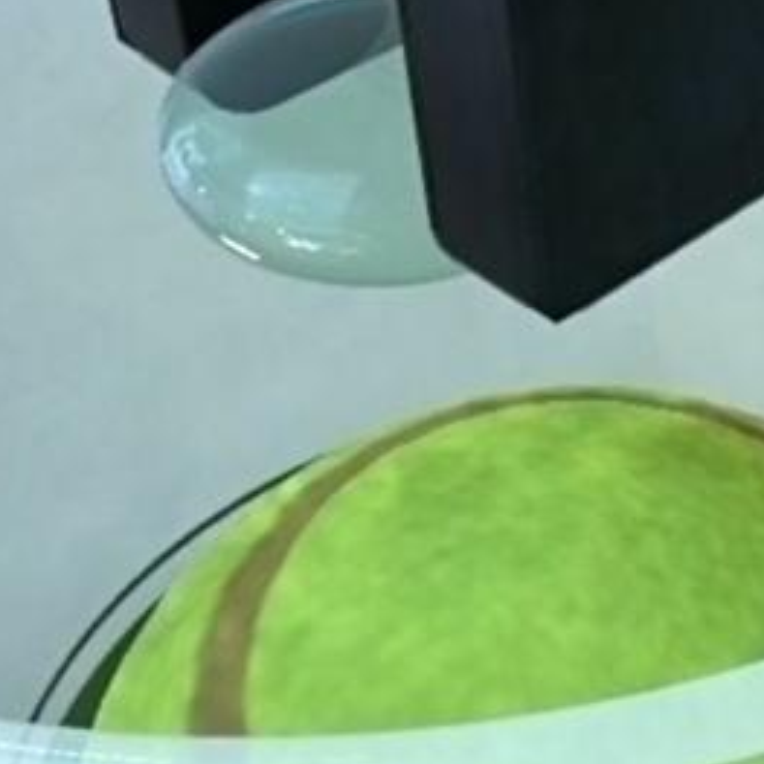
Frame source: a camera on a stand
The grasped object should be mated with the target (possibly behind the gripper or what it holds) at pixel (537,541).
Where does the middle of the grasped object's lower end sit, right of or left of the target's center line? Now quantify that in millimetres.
4 mm left

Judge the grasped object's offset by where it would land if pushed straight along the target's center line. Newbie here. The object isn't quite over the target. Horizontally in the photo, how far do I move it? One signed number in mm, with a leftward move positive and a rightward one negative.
-4 mm

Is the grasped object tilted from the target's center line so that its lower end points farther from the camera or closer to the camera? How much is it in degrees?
1.1 degrees closer

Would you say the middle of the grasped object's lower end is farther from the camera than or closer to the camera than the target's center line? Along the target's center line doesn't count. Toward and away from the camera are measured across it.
Closer
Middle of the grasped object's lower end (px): (397, 177)
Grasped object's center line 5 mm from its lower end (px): (382, 93)
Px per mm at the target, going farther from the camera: 12.5
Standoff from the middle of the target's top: 29 mm
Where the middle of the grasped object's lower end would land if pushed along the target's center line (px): (475, 568)
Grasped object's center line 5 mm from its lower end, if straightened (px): (380, 95)
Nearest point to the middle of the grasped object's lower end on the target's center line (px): (471, 151)
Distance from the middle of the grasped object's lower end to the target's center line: 4 mm
